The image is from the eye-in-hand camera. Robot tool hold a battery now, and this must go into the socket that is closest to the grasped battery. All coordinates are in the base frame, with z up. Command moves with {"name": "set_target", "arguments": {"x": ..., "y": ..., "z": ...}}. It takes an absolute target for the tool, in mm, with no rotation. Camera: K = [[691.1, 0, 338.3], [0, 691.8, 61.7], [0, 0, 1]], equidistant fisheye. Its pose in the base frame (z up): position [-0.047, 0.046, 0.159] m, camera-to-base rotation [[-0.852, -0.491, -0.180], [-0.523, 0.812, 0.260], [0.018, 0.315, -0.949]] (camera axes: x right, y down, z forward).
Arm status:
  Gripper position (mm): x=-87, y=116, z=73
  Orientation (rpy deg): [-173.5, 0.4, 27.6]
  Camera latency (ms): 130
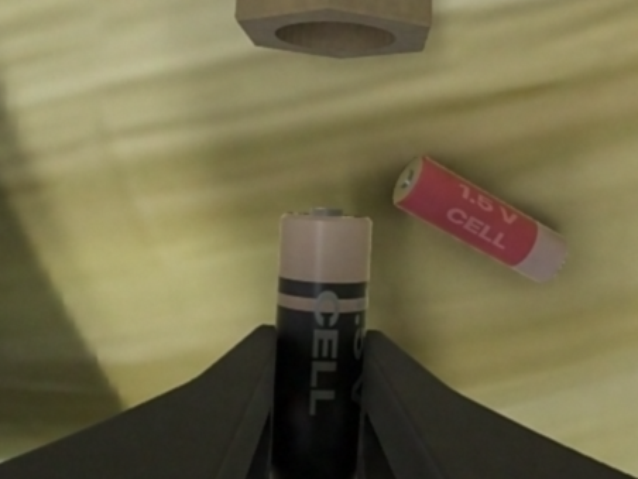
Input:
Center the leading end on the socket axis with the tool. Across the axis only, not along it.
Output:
{"name": "set_target", "arguments": {"x": -87, "y": 116, "z": 73}}
